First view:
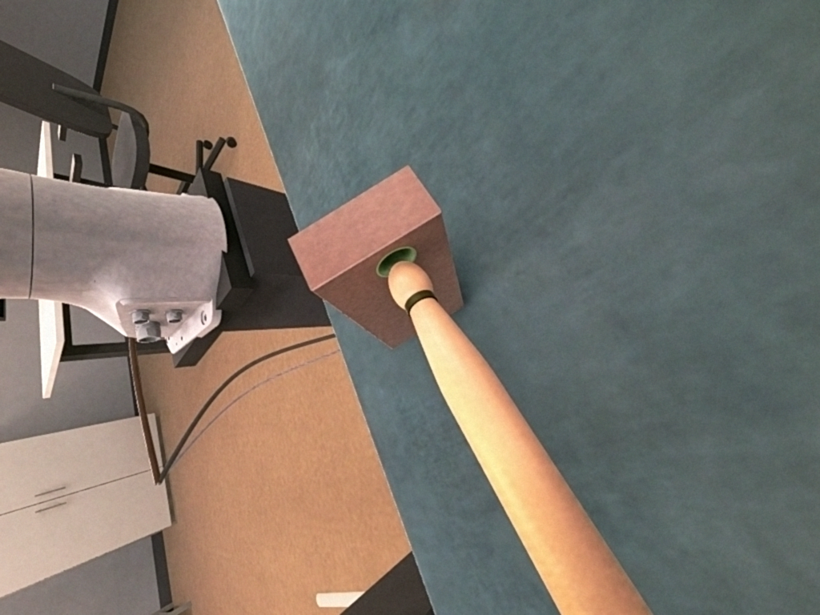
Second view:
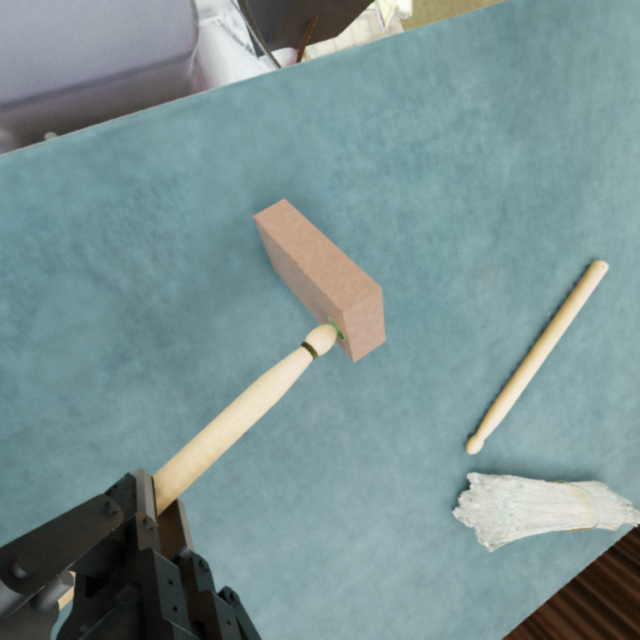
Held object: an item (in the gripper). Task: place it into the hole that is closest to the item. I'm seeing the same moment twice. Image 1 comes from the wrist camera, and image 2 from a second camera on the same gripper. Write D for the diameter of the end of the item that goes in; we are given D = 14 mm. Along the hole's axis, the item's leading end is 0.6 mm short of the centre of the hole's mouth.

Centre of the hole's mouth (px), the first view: [396, 262]
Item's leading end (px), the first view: [398, 266]
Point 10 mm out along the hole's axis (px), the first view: [409, 284]
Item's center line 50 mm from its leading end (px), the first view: [468, 383]
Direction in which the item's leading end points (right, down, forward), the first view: [-0.41, -0.72, 0.55]
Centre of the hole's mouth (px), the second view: [336, 329]
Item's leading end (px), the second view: [333, 327]
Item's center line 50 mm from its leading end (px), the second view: [267, 390]
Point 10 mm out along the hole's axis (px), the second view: [321, 339]
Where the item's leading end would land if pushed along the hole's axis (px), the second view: [334, 327]
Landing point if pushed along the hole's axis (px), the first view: [397, 264]
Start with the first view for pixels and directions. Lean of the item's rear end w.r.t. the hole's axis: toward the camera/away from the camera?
Toward
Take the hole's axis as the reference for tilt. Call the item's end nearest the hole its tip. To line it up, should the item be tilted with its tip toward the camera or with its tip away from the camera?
Tilt it 11° with its tip toward the camera.
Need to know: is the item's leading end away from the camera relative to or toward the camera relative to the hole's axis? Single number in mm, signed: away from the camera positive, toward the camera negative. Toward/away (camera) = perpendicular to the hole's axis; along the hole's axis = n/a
2
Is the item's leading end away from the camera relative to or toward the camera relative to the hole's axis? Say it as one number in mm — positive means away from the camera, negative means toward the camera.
2
